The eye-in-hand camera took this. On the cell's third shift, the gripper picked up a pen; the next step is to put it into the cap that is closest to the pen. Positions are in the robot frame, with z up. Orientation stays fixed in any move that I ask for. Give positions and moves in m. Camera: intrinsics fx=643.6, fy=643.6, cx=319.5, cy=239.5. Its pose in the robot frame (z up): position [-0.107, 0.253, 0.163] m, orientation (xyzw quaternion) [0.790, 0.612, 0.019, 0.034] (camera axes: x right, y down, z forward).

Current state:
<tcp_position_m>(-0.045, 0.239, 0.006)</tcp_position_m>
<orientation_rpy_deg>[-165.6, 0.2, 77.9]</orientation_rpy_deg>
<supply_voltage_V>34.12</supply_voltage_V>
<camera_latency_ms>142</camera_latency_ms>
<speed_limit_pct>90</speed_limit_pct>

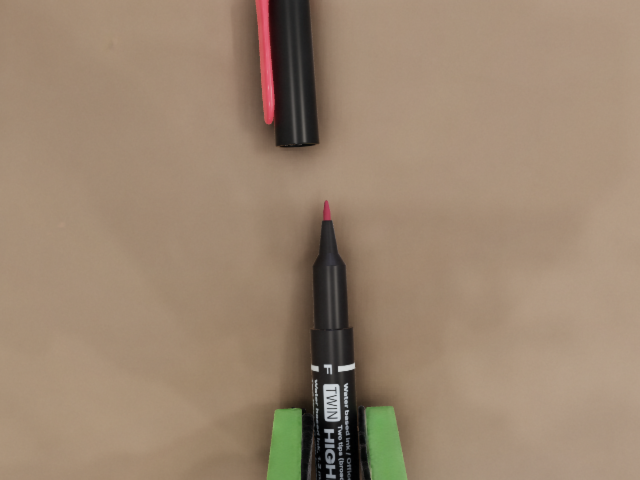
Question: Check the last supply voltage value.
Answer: 34.12 V
